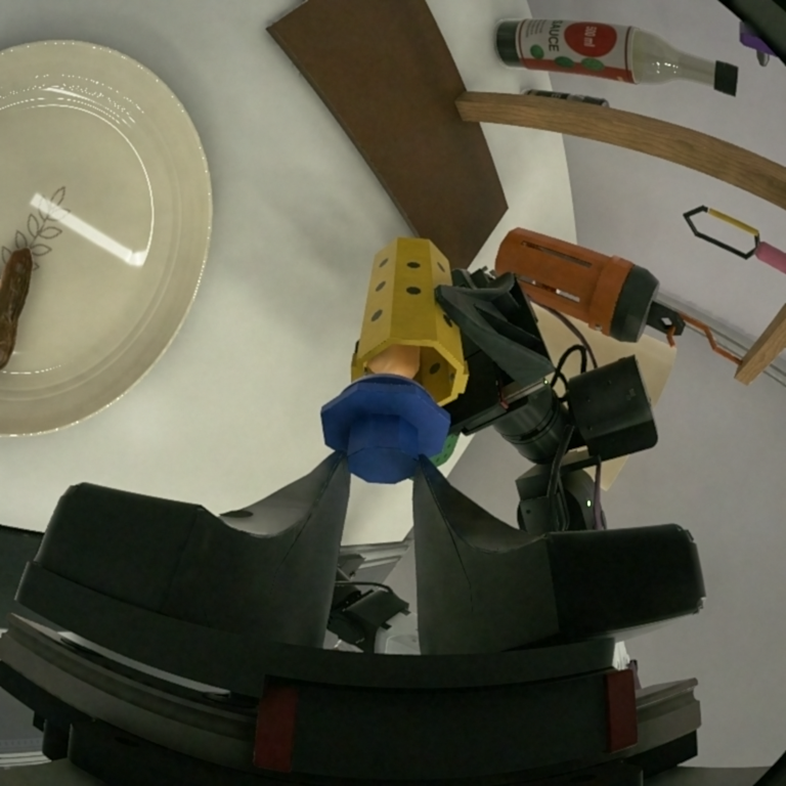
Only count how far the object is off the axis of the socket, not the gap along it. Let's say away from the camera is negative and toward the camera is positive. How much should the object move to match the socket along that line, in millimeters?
-5.5 mm
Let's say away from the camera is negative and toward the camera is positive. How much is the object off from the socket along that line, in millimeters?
+5.5 mm
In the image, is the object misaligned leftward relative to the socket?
Yes
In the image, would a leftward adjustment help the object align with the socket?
No
